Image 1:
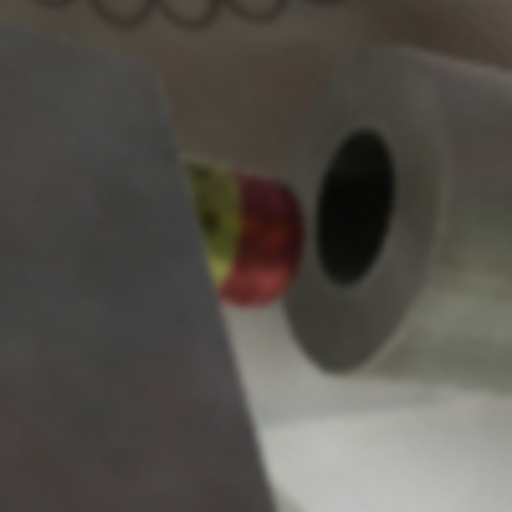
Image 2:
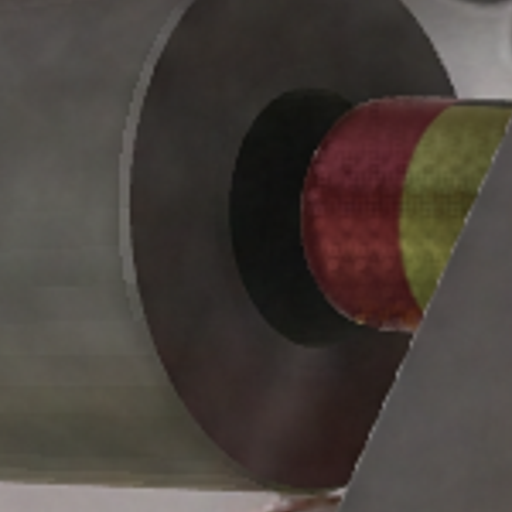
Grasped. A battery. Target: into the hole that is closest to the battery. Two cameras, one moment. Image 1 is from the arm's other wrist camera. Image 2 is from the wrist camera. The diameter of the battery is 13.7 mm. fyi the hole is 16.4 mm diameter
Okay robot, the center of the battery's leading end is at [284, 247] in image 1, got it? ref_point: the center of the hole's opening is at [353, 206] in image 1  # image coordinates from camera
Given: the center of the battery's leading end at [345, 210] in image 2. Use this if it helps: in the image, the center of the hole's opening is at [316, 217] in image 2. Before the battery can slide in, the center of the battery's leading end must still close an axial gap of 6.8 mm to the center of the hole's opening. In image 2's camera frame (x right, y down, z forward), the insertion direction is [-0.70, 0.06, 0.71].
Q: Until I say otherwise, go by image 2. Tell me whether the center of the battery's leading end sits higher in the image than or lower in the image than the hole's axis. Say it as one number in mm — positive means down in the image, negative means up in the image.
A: -0.3

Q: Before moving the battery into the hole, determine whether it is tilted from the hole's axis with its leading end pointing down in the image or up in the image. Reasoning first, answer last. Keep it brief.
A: Leading end at [345, 210]
10 mm back along its center line: [483, 219]
If it were straight, that would be at [480, 203]
The difference has a component of 16.0 px down in the image
At about 17.47 px/mm, that's 16.0 / 17.47 = 0.9 mm
Its rear end leans asin(0.9 / 10) = 5° that way, so its leading end points up in the image
So: up

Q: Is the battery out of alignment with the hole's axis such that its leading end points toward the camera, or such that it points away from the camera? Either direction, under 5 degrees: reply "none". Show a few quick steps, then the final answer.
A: Leading end at [345, 210]
10 mm back along its center line: [483, 219]
If it were straight, that would be at [480, 203]
The difference has a component of 2.2 px away from the camera
At about 10.55 px/mm, that's 2.2 / 10.55 = 0.2 mm
Its rear end leans asin(0.2 / 10) = 1° that way, so its leading end points toward the camera
So: none

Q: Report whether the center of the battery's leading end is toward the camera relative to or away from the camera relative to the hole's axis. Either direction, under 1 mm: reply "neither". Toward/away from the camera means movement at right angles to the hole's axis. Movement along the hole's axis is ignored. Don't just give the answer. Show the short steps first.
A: Image 2: leading end at [345, 210], hole at [316, 217]
Image 1: leading end at [284, 247], hole at [353, 206]
Let g be the gap along the axis, d the offset away from image 2's camera, and s the offset downward in image 2
s ≈ -0.3 mm
In image 2 it looks 1.7 mm out along the axis: 0.77 g + 0.64 d = 1.7
In image 1 it looks 5.4 mm across the axis (down is positive): -1.0 d + 0.03 s = 5.4
Solving: g = 6.7 mm, d = -5.4 mm
So: toward
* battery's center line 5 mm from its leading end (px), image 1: [242, 239]
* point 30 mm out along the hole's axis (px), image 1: [83, 154]
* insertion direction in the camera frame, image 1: [0.90, 0.22, 0.38]
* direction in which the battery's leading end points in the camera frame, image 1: [0.86, 0.24, 0.46]
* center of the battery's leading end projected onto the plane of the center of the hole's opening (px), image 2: [259, 215]
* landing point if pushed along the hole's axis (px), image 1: [341, 257]

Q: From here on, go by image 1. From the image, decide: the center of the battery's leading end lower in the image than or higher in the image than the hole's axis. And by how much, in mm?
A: lower, 5.4 mm

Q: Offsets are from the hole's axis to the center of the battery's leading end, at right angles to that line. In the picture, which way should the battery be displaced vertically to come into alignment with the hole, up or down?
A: Up
